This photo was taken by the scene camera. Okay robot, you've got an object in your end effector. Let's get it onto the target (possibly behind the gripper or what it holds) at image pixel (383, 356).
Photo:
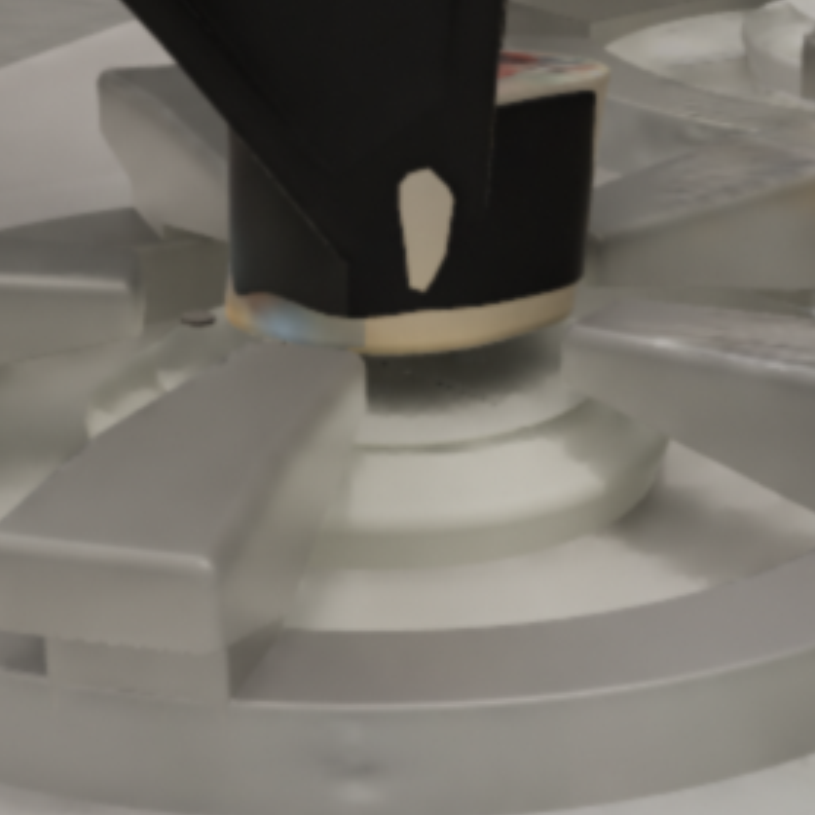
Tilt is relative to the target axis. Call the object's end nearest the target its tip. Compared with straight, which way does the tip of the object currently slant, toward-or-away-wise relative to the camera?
Toward the camera

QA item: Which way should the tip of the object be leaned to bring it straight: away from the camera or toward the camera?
The tip should be leaned 7° away from the camera.

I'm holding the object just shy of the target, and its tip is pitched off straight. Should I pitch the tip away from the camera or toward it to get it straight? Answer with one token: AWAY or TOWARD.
AWAY

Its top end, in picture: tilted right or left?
left

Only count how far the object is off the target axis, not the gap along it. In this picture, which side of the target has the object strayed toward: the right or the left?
It has strayed toward the right.

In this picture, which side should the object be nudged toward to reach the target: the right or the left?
It should be nudged toward the left.
